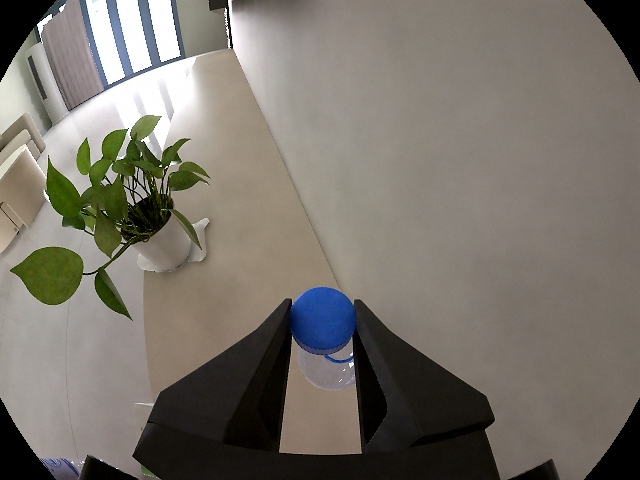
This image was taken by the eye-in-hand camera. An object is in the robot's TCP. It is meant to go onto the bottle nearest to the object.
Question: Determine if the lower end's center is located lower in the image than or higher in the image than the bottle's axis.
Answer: lower

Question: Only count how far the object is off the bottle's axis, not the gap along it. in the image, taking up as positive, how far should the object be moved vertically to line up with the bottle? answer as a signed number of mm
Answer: +3.8 mm

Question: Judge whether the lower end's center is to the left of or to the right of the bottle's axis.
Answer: left
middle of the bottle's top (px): (342, 339)
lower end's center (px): (322, 324)
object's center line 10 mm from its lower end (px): (322, 318)
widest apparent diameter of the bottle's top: 38 px
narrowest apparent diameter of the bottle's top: 36 px
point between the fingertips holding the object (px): (322, 308)
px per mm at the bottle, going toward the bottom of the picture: 1.4
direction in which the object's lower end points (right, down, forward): [-0.01, 0.58, 0.82]
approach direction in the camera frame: [-0.02, 0.58, 0.81]
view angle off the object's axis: 16°

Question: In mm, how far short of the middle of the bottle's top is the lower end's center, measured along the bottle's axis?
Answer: Hard to tell when looking along the axis: roughly 46 to 64 mm. A look from the side would help.
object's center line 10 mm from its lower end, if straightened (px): (323, 318)
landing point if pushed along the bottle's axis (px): (319, 345)
